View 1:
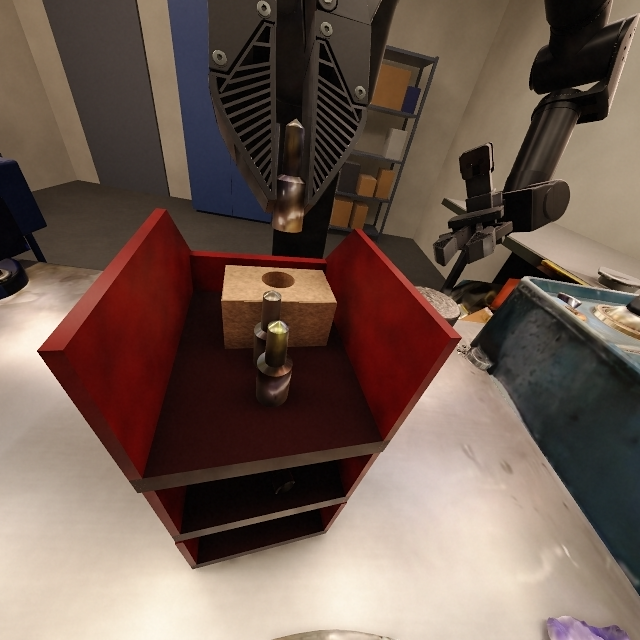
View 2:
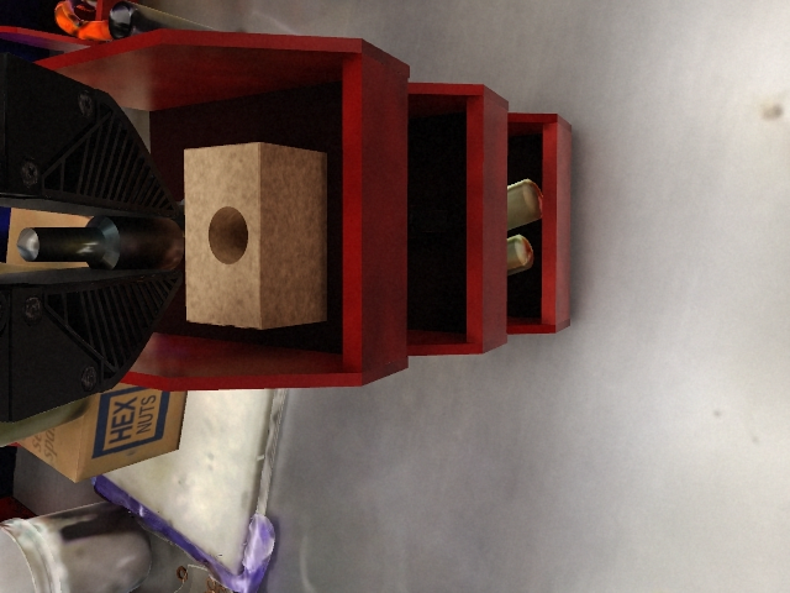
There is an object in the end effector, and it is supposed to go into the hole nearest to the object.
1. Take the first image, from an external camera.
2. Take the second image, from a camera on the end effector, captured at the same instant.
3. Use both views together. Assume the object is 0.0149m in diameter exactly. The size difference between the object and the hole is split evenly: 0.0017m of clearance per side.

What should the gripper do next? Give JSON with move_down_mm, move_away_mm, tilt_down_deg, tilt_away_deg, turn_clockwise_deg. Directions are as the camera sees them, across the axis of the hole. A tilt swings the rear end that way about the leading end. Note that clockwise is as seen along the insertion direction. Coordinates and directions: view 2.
{"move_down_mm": -2.8, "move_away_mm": 4.4, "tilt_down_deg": 0, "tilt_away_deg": 6, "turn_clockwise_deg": 0}
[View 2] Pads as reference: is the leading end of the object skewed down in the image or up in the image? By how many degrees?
up, 1 degree
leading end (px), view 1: [287, 228]
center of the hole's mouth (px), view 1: [278, 279]
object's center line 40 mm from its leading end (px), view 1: [295, 132]
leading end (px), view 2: [165, 244]
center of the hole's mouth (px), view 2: [227, 235]
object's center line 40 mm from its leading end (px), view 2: [35, 244]
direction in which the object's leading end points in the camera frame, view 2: [0.49, -0.06, 0.87]
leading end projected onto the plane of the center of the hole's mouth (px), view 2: [237, 244]
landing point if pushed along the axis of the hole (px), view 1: [282, 275]
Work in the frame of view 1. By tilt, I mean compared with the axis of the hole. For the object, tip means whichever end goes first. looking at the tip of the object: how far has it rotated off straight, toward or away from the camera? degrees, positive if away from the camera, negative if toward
-6°
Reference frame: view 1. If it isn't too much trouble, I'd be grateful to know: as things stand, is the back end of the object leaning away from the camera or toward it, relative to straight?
Away
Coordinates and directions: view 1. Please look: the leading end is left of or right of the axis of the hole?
right
